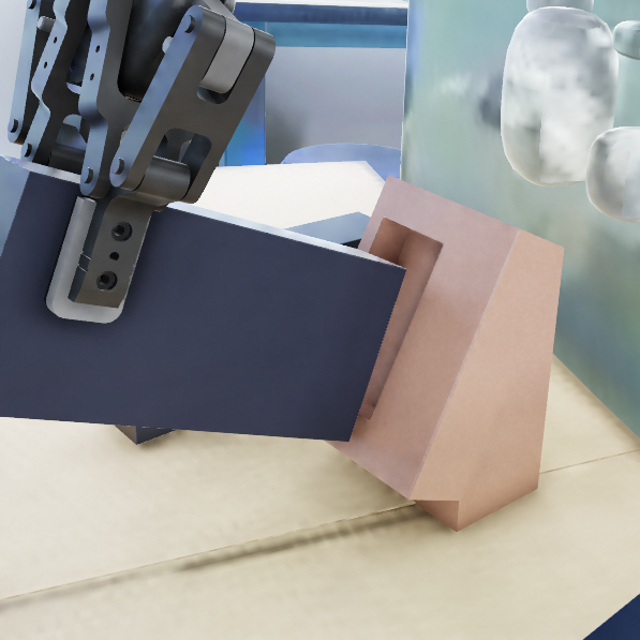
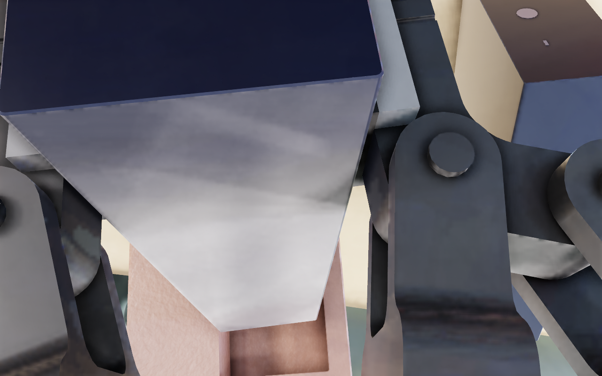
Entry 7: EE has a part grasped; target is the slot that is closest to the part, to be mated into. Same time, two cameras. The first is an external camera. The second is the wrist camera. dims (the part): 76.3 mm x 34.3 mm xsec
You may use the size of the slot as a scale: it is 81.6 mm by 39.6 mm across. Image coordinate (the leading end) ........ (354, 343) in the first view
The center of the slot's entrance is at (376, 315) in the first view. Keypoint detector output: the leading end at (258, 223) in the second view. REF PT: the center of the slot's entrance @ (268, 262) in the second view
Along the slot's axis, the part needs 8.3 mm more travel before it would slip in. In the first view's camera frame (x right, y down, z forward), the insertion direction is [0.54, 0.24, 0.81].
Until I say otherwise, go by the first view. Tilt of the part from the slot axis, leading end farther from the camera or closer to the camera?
closer

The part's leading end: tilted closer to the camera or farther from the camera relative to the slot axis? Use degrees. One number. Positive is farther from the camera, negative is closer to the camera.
-6

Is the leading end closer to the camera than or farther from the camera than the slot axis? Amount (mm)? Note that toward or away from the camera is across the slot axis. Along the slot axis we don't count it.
farther, 0.8 mm

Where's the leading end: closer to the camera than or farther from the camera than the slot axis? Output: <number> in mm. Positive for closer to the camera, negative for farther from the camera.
-0.8

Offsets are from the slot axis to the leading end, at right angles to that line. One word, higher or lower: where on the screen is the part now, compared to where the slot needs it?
lower

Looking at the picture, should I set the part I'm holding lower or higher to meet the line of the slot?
higher

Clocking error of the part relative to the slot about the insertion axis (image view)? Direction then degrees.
CCW 3 deg

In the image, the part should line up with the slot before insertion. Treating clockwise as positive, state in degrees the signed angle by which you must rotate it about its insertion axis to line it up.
+3°

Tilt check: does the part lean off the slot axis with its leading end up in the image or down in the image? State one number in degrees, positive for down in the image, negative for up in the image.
-2
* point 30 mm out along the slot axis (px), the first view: (327, 303)
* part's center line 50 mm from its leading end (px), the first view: (255, 326)
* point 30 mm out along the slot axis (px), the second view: (256, 245)
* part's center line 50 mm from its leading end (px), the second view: (247, 170)
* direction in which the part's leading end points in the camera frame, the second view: [-0.01, 0.37, 0.93]
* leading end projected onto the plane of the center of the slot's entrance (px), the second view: (261, 228)
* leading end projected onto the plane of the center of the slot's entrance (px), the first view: (368, 345)
